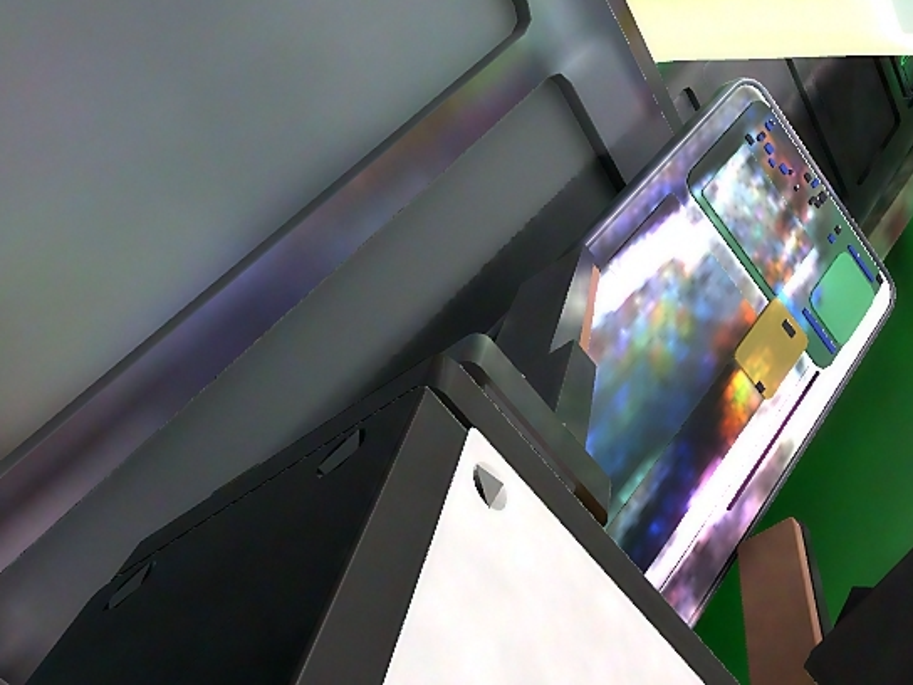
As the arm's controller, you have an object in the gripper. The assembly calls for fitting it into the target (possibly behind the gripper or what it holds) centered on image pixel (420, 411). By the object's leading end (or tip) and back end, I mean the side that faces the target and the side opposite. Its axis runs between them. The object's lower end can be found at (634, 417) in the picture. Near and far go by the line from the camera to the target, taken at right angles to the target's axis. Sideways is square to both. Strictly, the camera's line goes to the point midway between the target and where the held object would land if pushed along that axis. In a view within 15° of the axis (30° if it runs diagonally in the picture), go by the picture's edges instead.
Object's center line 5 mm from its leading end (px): (647, 418)
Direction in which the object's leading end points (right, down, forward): [-0.58, 0.14, 0.80]
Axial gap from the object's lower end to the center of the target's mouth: 46.6 mm
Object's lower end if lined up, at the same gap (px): (546, 455)
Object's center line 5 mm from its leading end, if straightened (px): (650, 421)
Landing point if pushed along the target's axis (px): (506, 381)
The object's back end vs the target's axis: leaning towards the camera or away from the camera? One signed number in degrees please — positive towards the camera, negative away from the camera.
13
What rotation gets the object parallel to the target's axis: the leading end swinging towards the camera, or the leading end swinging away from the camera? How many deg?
Towards, 13°
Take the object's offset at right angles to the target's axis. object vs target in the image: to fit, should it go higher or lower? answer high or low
low
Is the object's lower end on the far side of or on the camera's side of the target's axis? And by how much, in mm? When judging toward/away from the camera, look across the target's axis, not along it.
Far side, 22.9 mm
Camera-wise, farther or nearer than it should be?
Farther
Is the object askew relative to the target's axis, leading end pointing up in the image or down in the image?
Down
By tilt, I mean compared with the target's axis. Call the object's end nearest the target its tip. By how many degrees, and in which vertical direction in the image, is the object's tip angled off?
6° down
